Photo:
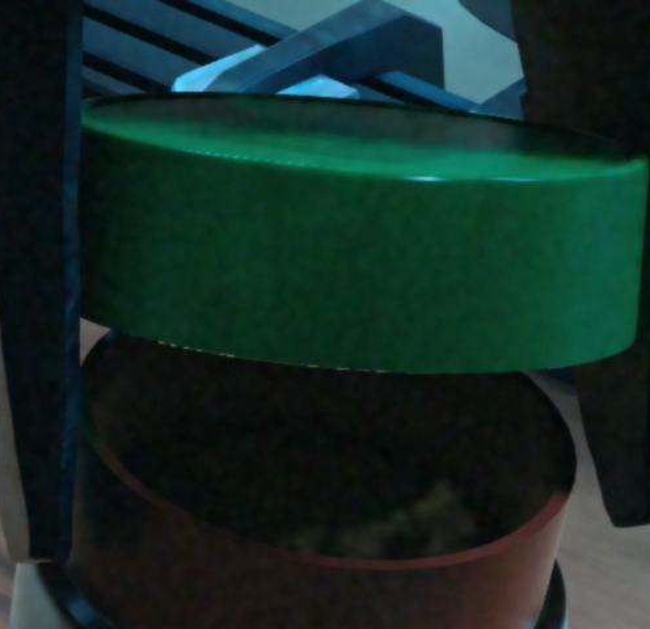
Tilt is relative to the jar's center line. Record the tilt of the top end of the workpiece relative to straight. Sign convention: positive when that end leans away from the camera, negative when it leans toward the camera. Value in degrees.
18°
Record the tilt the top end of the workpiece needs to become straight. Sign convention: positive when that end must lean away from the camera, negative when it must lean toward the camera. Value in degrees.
-18°
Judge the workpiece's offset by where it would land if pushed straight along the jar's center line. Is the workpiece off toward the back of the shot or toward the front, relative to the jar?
Toward the back
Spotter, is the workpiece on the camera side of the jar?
No
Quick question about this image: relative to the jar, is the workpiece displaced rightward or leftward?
It's displaced leftward.
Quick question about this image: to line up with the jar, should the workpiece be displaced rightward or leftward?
It should be displaced rightward.
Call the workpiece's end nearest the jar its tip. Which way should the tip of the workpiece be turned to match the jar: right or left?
Left
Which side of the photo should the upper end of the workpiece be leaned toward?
The right.
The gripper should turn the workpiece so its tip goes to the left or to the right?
So the tip goes to the left.
